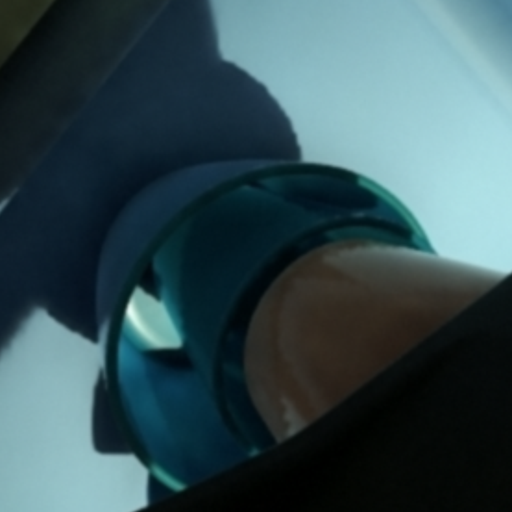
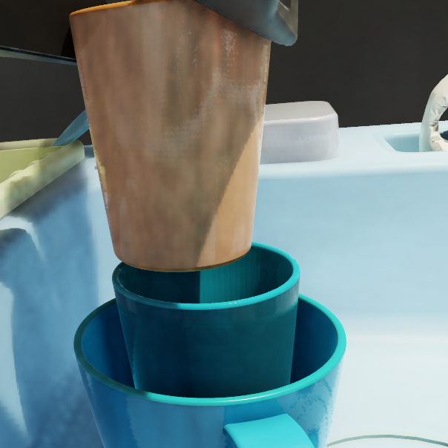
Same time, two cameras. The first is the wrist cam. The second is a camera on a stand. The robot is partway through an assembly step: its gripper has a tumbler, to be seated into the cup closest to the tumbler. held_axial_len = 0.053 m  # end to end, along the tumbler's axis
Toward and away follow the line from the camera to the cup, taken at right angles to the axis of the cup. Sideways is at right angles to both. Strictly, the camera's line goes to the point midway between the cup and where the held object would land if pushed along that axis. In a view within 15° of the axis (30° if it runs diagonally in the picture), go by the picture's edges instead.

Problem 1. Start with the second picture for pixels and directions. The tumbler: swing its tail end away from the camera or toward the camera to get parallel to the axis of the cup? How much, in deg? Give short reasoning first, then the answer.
If it were straight, the tumbler would be seen about 70° from end-on
It's seen about 72° from end-on
Its tail end leans 72 - 70 = 2° away from the camera, so its leading end points toward the camera
So: toward, 2°

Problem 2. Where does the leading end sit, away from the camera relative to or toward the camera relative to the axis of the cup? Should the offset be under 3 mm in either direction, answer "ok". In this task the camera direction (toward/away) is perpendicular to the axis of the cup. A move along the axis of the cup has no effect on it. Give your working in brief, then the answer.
The second picture: leading end at (181, 250), cup at (202, 267)
The first picture: leading end at (341, 341), cup at (346, 352)
Let g be the gap along the axis, d the offset away from the second picture's camera, and s the offset to the right in the second picture
s ≈ -4.5 mm
In the second picture it looks 4.1 mm out along the axis: 0.93 g + 0.36 d + 0.01 s = 4.1
In the first picture it looks -0.8 mm across the axis (down is positive): -0.99 d - 0.16 s = -0.8
Solving: g = 3.9 mm, d = 1.5 mm
So: ok
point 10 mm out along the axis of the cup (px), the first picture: (379, 378)
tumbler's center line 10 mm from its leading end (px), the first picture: (377, 367)
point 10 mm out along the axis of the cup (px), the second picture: (200, 225)
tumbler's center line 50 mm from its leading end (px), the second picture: (169, 17)
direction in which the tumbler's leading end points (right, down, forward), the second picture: [0.10, 0.96, 0.26]
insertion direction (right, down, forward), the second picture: [0.12, 0.95, 0.28]
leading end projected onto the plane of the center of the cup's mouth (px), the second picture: (182, 266)
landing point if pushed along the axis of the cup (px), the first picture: (329, 331)
